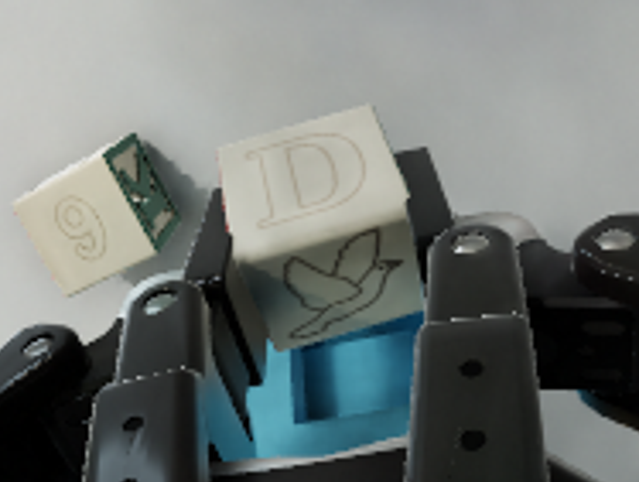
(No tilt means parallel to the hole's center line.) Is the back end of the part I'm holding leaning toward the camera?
Yes.
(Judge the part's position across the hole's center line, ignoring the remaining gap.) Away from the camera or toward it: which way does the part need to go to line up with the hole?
toward
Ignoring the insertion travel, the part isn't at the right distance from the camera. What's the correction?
Bring it closer to the camera.
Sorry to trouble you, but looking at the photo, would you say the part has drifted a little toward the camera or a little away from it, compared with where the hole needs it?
away
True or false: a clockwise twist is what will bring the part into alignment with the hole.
True
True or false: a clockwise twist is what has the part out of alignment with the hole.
False
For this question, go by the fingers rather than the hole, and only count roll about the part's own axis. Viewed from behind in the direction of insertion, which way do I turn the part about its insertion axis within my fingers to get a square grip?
Clockwise
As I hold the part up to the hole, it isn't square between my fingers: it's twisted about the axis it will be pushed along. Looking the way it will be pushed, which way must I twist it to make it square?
Clockwise
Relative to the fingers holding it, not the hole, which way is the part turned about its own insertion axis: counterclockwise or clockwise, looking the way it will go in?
Counterclockwise
